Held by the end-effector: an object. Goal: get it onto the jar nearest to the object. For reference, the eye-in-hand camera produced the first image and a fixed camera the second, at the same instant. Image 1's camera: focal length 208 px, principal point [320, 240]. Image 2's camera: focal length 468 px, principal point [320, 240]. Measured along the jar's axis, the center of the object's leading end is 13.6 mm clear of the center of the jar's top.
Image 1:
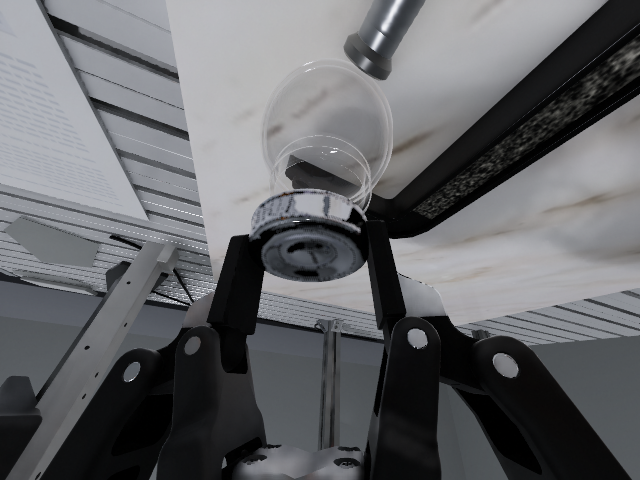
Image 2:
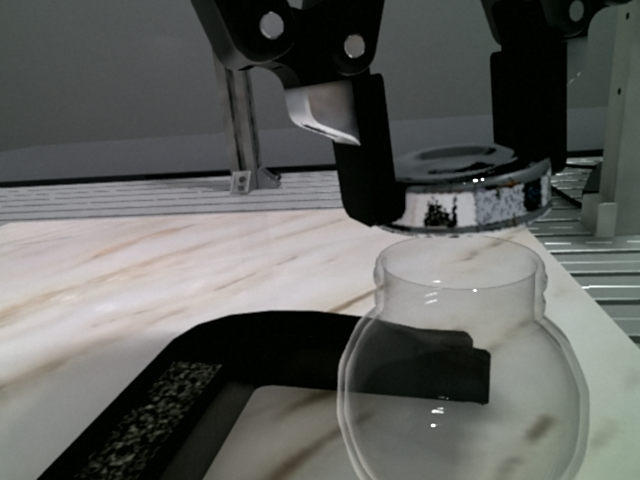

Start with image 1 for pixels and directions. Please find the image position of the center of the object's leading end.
[310, 232]
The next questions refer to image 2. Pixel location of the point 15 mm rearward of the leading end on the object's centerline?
[452, 157]
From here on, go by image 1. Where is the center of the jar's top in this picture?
[319, 201]
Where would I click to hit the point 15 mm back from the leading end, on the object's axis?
[308, 260]
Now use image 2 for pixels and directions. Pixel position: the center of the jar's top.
[456, 258]
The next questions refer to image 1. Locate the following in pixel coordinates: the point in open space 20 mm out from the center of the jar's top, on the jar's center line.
[315, 235]
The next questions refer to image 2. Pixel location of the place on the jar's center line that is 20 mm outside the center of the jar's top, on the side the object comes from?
[457, 191]
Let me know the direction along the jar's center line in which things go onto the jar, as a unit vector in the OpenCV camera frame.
[0.08, 0.95, 0.31]
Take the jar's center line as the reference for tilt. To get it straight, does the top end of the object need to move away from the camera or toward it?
Away
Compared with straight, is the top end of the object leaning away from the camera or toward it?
Toward
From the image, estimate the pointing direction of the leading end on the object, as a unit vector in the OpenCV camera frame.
[0.15, 0.93, 0.33]
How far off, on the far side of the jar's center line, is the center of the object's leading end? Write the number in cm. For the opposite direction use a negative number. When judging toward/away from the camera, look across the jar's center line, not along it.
+0.74
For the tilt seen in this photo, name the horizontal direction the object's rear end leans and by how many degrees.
Left, 3°
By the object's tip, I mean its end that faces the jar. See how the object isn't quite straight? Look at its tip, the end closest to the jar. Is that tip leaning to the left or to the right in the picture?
Right
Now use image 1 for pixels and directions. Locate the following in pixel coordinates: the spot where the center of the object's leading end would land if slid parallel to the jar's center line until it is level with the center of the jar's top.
[313, 210]
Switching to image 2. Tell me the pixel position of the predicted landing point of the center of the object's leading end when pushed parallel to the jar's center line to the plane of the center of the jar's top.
[454, 249]
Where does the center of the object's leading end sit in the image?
[455, 206]
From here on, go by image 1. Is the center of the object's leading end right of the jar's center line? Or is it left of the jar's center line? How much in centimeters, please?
left, 0.22 cm
